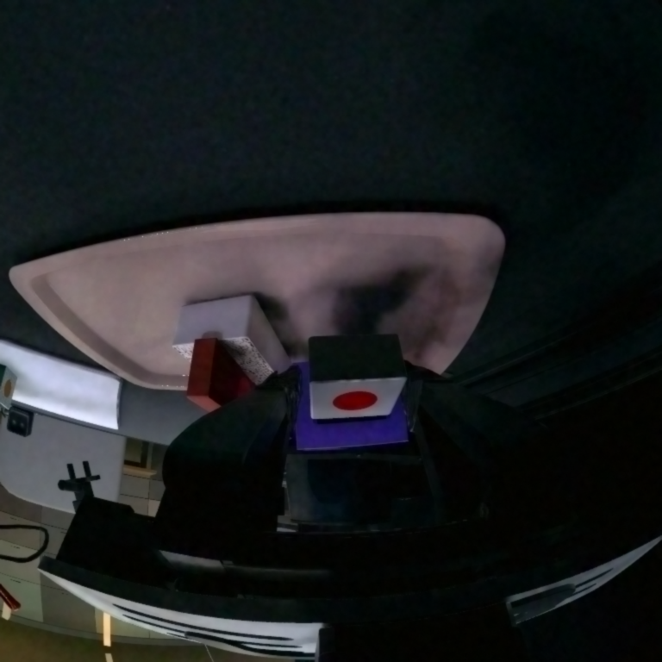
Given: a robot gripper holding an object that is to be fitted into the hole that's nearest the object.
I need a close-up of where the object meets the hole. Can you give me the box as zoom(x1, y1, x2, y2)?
zoom(290, 330, 430, 470)
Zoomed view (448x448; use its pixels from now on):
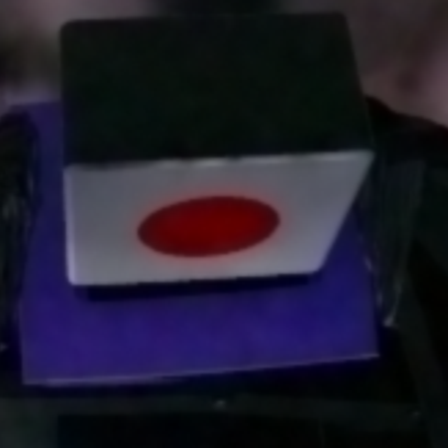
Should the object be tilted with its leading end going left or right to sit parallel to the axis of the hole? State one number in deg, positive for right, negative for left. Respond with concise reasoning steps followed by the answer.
Leading end at (190, 219)
30 mm back along its center line: (205, 112)
If it were straight, that would be at (189, 197)
The difference has a component of 16.8 px right
At about 8.11 px/mm, that's 16.8 / 8.11 = 2.1 mm
Its rear end leans asin(2.1 / 30) = 4° that way, so its leading end points left
Answer: 4
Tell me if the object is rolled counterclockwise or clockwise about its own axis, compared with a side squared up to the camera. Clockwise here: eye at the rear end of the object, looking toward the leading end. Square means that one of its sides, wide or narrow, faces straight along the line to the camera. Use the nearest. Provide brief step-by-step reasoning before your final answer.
Across its leading end, its midline runs from (66, 224) to (312, 211)
Square to the camera, that would run from (68, 201) to (313, 234)
So it's rolled about 12° counterclockwise
Answer: Counterclockwise
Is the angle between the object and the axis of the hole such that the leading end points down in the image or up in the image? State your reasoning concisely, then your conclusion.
Leading end at (190, 219)
30 mm back along its center line: (205, 112)
If it were straight, that would be at (189, 197)
The difference has a component of 87.0 px up in the image
At about 8.05 px/mm, that's 87.0 / 8.05 = 10.8 mm
Its rear end leans asin(10.8 / 30) = 21° that way, so its leading end points down in the image
Answer: Down
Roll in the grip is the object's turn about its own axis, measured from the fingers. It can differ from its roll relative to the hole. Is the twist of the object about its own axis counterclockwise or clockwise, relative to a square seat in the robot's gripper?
Counterclockwise
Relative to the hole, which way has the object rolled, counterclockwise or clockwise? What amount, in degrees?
0 degrees
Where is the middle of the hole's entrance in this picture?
(193, 224)
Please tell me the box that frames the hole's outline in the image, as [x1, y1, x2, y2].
[66, 144, 323, 303]
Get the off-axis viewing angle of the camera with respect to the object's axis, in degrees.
26 degrees
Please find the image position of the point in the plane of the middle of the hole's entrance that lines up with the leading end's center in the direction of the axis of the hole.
(190, 222)
